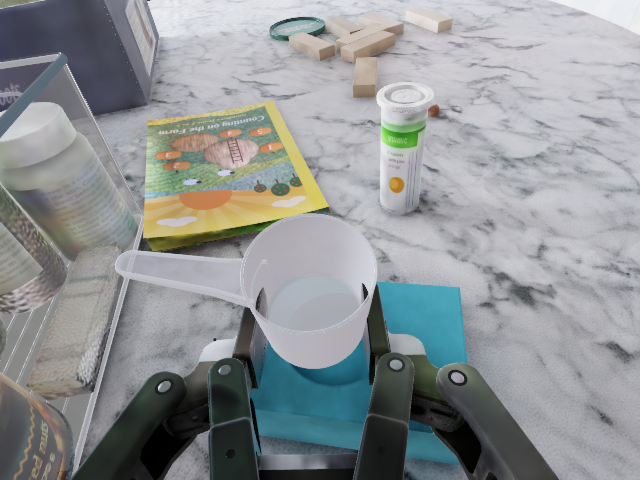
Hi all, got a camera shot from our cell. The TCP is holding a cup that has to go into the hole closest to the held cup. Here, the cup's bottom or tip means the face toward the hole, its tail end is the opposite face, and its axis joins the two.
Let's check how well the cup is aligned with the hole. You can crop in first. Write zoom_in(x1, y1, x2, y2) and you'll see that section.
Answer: zoom_in(180, 170, 490, 480)
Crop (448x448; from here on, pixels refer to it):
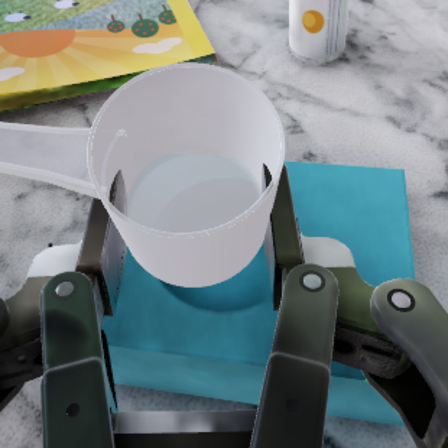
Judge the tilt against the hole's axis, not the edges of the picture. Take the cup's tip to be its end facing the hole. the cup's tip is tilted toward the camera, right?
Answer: no
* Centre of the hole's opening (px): x=224, y=238
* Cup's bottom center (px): x=195, y=214
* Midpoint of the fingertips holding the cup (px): x=194, y=183
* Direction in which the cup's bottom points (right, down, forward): [0.04, 0.53, 0.85]
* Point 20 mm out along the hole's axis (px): x=220, y=203
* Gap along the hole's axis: 16.0 mm
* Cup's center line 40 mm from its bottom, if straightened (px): x=179, y=126
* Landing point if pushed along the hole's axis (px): x=200, y=242
